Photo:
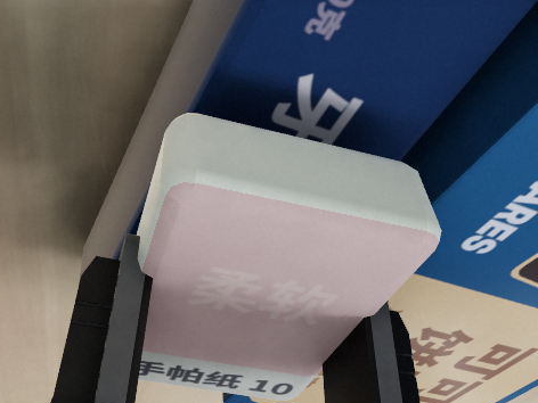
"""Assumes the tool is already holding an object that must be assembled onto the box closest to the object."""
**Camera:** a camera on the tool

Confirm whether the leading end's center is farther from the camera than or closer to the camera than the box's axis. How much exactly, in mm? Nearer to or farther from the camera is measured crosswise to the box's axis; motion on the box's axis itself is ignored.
0.0 mm
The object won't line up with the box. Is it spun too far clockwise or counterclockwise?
It's spun 5° too far counterclockwise.
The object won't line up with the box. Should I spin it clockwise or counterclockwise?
Spin it 5° clockwise.
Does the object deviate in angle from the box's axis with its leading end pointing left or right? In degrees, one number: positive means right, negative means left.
1
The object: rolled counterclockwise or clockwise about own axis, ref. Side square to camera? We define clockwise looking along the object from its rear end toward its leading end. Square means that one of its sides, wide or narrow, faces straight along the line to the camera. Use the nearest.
Clockwise
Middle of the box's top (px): [242, 217]
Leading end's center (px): [245, 244]
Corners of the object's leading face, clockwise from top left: [180, 96], [418, 162], [286, 336], [114, 305]
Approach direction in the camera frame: [-0.03, -0.74, 0.67]
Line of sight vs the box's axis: 48°
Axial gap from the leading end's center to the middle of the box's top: 9.0 mm
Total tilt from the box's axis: 1°
